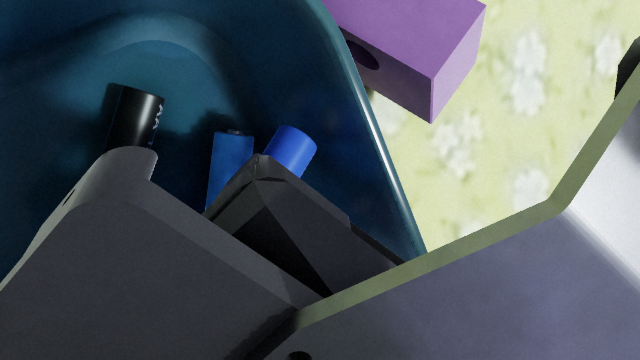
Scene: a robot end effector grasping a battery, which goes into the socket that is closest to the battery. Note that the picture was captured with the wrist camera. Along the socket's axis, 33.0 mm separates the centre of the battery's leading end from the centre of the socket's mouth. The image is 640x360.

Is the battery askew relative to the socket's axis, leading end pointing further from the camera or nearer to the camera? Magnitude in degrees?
Further, 11°
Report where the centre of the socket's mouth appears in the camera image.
(360, 55)
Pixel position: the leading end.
(300, 133)
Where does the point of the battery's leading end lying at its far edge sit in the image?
(297, 139)
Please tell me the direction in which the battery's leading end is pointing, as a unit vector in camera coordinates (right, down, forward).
[0.48, -0.82, 0.30]
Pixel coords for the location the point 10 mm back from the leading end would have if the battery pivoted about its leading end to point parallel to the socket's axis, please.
(282, 159)
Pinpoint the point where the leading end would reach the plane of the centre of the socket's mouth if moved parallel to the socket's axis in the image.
(361, 53)
